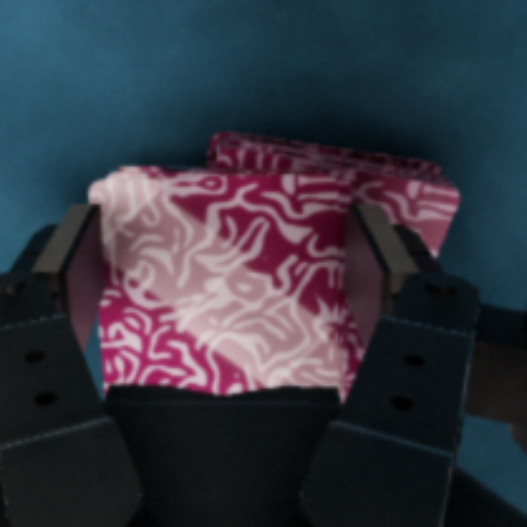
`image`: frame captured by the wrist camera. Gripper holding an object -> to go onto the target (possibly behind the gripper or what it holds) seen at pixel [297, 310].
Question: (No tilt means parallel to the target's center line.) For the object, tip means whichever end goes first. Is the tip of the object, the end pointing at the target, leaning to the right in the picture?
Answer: No

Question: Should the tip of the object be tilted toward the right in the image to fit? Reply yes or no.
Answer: yes

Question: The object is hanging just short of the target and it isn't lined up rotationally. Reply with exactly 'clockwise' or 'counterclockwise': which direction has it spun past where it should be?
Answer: counterclockwise

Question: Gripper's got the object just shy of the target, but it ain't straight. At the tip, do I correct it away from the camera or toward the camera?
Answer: Toward

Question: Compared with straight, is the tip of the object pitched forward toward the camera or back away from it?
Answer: The tip is pitched back away from the camera.

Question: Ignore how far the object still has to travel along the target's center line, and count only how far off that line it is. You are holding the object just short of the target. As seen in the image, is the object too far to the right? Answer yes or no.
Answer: No

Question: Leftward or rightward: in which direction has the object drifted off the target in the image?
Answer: Leftward

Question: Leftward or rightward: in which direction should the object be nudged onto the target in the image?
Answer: Rightward
